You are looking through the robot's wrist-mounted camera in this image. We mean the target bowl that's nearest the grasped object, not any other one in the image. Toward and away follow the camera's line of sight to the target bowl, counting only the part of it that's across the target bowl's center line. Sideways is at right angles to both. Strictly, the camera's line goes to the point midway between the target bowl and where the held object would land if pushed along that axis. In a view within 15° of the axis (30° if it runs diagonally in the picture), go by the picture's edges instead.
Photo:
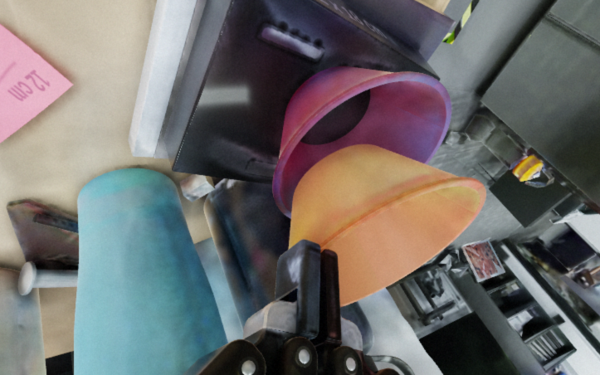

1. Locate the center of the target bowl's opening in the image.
(366, 162)
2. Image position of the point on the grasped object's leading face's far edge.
(354, 199)
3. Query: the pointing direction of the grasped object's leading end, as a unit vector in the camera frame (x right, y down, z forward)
[-0.42, -0.75, 0.51]
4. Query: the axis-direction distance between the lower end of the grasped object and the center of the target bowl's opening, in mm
1.1 mm
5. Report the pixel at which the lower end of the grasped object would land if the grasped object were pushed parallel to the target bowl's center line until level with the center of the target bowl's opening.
(338, 179)
